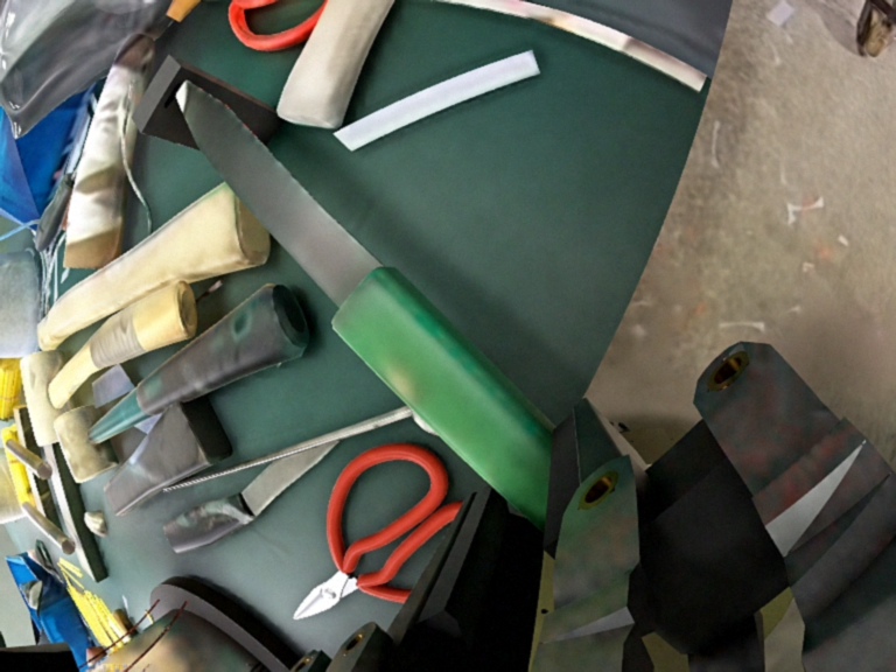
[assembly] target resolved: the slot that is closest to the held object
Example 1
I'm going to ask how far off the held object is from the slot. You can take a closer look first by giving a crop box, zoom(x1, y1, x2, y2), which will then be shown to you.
zoom(130, 30, 250, 150)
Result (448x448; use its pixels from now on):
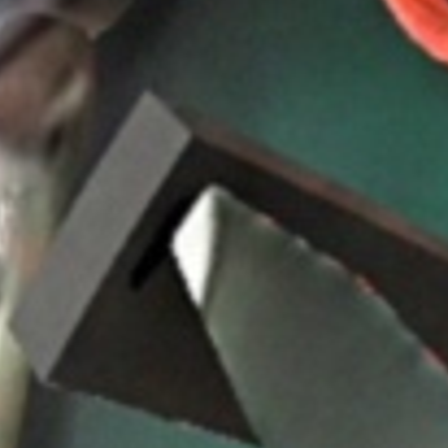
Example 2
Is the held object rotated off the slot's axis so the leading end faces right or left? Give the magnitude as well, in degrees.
1° left
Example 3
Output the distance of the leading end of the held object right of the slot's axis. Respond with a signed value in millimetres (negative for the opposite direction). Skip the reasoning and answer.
5
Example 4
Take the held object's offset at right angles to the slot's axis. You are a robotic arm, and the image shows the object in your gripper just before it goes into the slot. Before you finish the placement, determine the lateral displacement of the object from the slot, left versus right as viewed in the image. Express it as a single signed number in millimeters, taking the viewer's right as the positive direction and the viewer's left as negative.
+5 mm
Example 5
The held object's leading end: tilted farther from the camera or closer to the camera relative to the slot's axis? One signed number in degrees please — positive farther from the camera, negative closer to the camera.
-3
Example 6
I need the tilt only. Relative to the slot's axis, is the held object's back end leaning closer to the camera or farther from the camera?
Farther
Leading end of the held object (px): (194,216)
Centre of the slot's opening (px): (160,244)
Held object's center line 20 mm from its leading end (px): (264,290)
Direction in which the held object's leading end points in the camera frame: [-0.71, -0.70, 0.07]
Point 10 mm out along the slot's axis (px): (188,278)
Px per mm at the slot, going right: 9.0
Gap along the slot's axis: 3 mm
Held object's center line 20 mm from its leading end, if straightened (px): (257,286)
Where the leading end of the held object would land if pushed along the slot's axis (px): (187,207)
